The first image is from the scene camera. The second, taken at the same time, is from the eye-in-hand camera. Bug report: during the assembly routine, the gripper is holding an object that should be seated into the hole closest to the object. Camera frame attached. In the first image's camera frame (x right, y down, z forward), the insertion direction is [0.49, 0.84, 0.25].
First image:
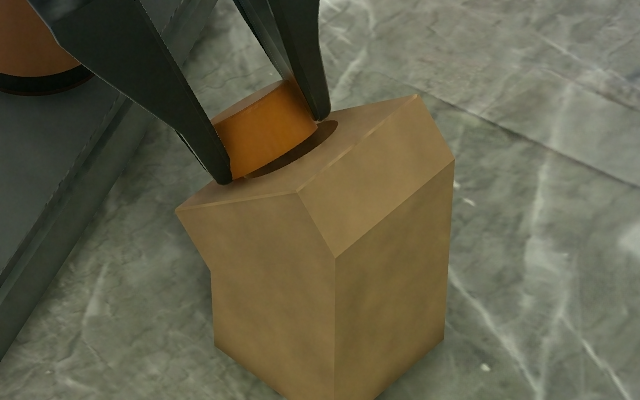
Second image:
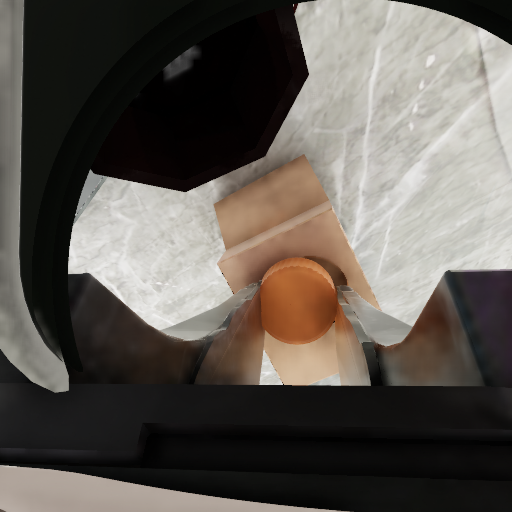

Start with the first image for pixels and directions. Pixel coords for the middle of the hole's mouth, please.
[290, 149]
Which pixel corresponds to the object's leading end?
[272, 153]
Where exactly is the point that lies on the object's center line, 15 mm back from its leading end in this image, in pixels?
[244, 105]
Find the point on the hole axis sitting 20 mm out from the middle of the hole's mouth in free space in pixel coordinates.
[253, 85]
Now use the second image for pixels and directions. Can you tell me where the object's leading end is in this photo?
[296, 294]
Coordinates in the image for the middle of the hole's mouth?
[309, 293]
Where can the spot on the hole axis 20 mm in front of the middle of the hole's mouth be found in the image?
[310, 314]
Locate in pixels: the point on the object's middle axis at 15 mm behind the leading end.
[296, 306]
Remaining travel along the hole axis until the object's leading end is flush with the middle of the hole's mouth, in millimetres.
1.6 mm
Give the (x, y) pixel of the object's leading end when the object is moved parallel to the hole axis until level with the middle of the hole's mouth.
[296, 293]
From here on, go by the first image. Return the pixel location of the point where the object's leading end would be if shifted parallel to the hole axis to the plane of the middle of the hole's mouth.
[275, 158]
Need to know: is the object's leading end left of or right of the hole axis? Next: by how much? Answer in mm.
Left, 4.8 mm
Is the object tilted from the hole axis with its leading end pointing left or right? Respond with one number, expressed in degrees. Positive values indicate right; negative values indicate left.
0.4
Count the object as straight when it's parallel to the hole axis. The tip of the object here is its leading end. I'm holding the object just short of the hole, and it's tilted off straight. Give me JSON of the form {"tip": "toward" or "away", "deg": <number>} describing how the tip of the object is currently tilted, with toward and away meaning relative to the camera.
{"tip": "toward", "deg": 5.5}
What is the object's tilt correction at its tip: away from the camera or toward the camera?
The tip needs 5.5° away from the camera.
